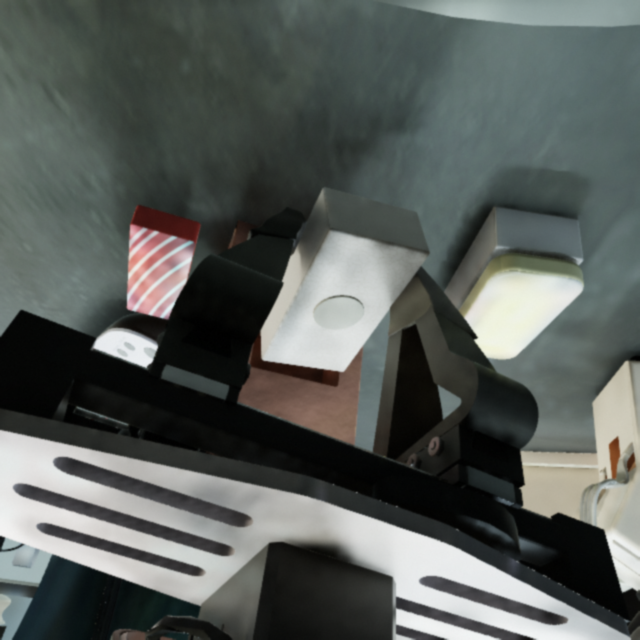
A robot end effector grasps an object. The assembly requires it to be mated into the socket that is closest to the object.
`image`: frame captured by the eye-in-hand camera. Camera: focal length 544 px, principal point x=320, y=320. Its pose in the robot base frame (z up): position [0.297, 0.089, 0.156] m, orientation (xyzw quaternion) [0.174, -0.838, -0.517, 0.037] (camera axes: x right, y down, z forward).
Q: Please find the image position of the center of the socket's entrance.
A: x=298, y=350
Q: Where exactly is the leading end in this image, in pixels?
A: x=301, y=346
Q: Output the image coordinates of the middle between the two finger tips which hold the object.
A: x=351, y=243
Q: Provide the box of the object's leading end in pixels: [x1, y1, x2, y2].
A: [259, 319, 344, 373]
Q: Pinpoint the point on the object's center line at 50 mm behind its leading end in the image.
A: x=349, y=265
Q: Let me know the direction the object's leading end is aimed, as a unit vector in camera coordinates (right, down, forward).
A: [-0.37, 0.61, 0.70]
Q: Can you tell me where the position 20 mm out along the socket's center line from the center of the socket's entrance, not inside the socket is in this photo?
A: x=313, y=332
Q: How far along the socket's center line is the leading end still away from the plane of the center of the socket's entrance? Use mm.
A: 9.1 mm
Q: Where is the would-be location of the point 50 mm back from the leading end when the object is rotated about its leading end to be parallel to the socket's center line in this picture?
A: x=345, y=293
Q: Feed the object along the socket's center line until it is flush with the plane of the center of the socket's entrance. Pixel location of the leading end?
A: x=295, y=353
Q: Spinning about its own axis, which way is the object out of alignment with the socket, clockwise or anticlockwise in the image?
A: It's out anticlockwise.
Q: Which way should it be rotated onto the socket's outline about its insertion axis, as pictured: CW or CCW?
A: CW
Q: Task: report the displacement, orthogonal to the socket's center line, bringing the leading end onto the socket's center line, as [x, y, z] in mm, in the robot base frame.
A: [-1.2, 0.0, -1.9]
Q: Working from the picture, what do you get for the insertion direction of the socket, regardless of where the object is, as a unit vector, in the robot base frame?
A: [0.00, 1.00, 0.00]
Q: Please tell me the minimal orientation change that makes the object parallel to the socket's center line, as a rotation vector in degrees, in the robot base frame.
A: [-15, 0, 1]
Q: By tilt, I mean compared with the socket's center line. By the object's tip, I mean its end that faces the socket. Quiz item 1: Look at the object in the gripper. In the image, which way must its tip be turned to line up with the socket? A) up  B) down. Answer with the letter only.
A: A
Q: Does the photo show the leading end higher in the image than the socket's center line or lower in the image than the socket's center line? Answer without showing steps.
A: lower
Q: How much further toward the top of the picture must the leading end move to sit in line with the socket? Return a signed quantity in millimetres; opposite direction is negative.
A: +1.7
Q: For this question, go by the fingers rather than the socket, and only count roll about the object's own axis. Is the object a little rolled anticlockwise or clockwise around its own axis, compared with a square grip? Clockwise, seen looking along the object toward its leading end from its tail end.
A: anticlockwise
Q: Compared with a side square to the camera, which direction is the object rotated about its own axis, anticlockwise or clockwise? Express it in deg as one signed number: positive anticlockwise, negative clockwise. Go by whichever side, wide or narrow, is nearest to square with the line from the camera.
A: +28
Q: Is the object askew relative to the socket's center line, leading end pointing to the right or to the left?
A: left
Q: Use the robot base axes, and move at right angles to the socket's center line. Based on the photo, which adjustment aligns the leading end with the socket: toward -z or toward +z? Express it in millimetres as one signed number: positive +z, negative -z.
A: -1.9
